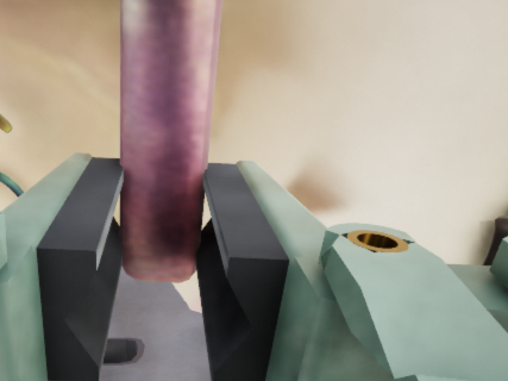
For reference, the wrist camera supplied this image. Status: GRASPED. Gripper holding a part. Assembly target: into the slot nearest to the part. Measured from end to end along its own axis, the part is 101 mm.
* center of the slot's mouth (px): (98, 351)
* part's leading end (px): (160, 278)
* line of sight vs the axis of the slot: 53°
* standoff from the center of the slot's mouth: 1.60 cm
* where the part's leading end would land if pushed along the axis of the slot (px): (162, 333)
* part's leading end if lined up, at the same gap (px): (91, 294)
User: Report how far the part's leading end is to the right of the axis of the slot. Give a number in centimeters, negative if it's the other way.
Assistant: +1.63
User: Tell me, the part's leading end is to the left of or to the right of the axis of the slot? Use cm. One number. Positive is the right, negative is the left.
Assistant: +1.63
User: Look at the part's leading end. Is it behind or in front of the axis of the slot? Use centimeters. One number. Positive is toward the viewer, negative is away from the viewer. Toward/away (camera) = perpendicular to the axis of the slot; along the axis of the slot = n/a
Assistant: -0.51
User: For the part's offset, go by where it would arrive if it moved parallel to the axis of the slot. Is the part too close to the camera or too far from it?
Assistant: Too far
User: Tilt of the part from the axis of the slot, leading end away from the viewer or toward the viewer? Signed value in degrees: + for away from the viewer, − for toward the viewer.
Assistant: 0
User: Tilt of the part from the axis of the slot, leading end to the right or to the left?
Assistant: left
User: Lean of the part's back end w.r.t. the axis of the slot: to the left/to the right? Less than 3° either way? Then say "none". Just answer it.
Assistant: right
